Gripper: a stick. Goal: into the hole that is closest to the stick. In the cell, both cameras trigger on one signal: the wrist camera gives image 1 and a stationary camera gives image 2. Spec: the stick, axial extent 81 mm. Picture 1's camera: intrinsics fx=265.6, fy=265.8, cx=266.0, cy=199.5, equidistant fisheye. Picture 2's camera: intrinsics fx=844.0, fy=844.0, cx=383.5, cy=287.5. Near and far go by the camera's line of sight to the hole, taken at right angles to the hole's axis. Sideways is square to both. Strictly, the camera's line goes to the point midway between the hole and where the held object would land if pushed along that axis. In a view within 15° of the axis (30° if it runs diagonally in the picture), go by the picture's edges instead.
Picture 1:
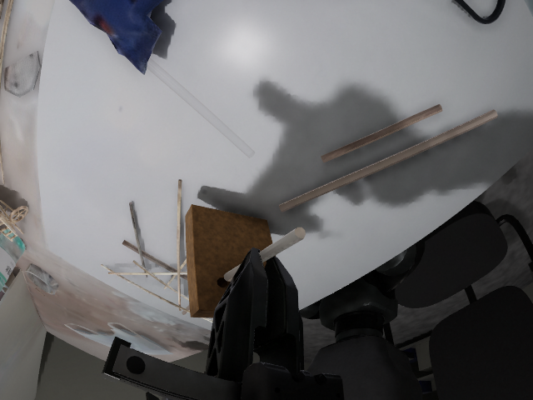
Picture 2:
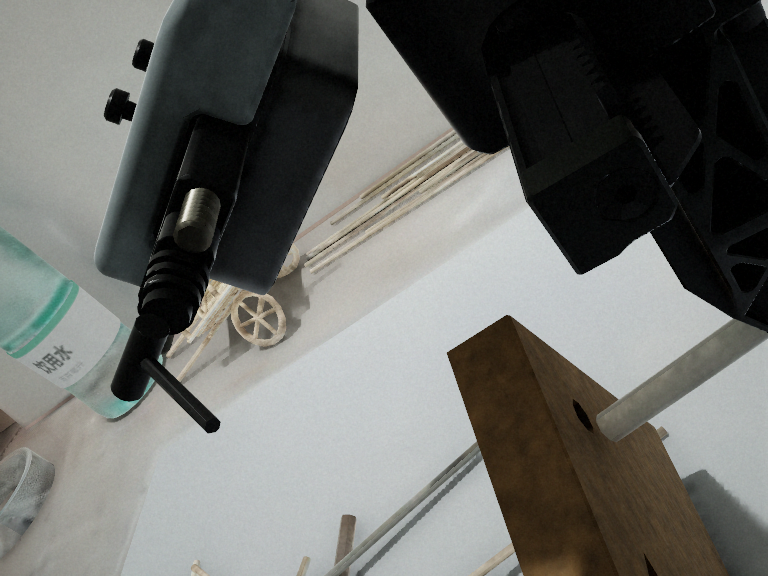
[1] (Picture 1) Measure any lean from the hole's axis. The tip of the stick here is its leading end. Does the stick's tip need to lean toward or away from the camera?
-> It needs to lean toward the camera.
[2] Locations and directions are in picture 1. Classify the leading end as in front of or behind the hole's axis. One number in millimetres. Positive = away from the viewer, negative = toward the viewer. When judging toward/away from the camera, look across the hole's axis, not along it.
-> 5.0
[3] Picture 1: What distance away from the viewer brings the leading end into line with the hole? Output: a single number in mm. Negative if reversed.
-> -5.0
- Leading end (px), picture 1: (228,277)
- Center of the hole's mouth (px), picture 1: (222,282)
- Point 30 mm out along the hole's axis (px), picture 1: (241,263)
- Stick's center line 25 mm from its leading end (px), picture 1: (244,267)
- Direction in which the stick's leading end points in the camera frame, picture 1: [-0.53, 0.47, 0.71]
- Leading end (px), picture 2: (606,428)
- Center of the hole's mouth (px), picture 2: (582,416)
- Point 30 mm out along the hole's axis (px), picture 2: (704,348)
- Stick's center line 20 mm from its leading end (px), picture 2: (678,378)
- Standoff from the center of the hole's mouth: 2.8 mm
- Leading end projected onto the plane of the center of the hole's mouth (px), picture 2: (595,434)
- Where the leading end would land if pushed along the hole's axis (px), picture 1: (226,278)
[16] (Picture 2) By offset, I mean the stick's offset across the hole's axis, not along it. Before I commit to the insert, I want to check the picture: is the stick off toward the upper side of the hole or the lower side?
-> It's off toward the lower side in the picture.
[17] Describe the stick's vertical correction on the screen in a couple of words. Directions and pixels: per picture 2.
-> Move it up
